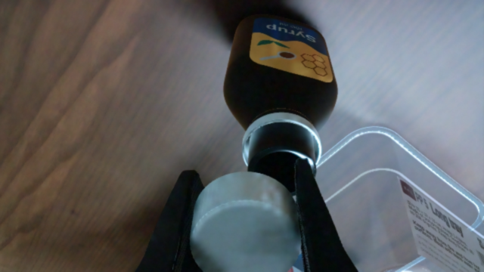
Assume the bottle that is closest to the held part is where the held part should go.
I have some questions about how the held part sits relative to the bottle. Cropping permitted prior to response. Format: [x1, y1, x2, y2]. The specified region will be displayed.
[110, 42, 340, 272]
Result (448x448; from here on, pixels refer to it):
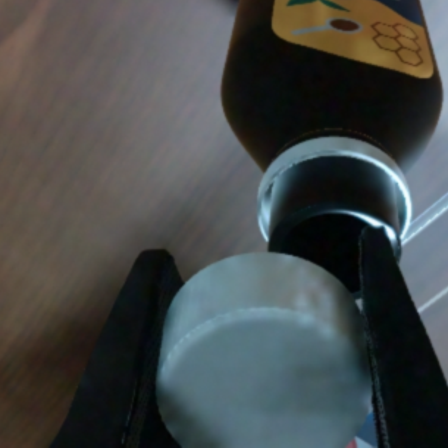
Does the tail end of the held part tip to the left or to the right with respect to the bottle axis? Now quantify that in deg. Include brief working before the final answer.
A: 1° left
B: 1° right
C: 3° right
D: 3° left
Leading end at [263, 339]
10 mm back along its center line: [263, 381]
If it were straight, that would be at [259, 390]
The difference has a component of 3.8 px to the right
At about 7.05 px/mm, that's 3.8 / 7.05 = 0.5 mm
Its tail end leans asin(0.5 / 10) = 3° that way, so its leading end points to the left
So: C
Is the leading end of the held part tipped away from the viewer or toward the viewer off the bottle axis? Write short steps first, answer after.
If it were straight, the held part would be seen about 46° from end-on
It's seen about 36° from end-on
Its tail end leans 46 - 36 = 10° toward the viewer, so its leading end points away from the viewer
So: away
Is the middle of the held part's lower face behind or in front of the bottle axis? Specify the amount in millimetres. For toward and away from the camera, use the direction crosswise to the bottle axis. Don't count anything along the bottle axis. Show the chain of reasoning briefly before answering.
Leading end at [263, 339], bottle at [334, 255]
Gap along the axis ≈ 29.1 mm
Pushed straight on, it lands at [272, 220]
Its miss has a component of 33.4 px toward the viewer
Scale that way ≈ 4.28 px/mm
Offset = 33.4 / 4.28 = 7.8 mm
So: in front, 7.8 mm
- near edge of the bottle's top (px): [337, 201]
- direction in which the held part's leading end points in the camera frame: [0.01, -0.43, 0.90]
